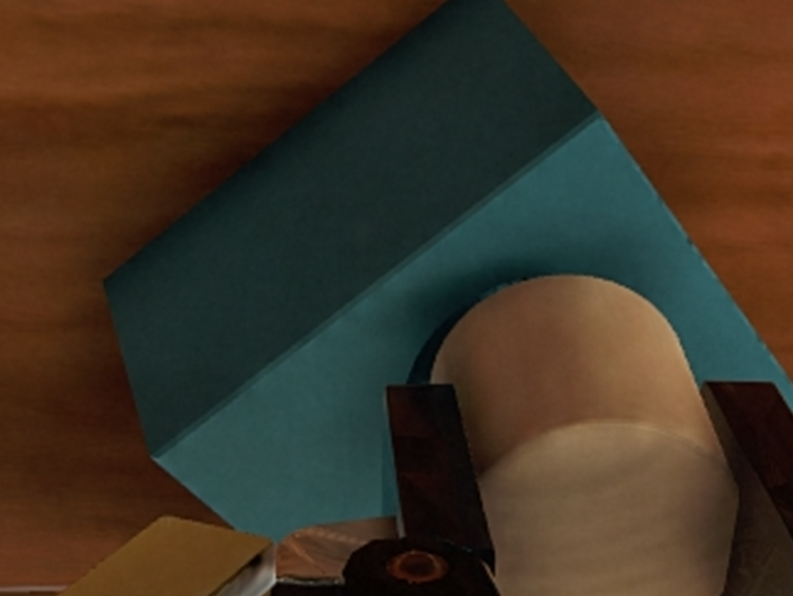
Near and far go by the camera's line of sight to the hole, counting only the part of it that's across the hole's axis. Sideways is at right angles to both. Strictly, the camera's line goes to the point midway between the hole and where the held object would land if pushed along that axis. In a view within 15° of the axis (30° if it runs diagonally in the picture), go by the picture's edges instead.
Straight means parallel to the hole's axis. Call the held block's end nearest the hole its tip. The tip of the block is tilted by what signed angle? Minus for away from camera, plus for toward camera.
-11°
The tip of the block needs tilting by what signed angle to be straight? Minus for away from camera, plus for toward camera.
+11°
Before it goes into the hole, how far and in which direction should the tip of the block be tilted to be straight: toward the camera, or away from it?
11° toward the camera
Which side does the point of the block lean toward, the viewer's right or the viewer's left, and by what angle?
The viewer's right, 9°
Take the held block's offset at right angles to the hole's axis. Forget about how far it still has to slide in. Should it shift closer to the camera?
No
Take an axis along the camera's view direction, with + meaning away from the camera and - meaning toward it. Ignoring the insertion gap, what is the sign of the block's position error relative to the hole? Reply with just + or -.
-
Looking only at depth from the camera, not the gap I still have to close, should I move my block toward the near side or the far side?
Toward the far side.
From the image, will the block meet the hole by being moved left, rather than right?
Yes
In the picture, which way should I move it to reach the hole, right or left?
left
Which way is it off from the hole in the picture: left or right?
Right
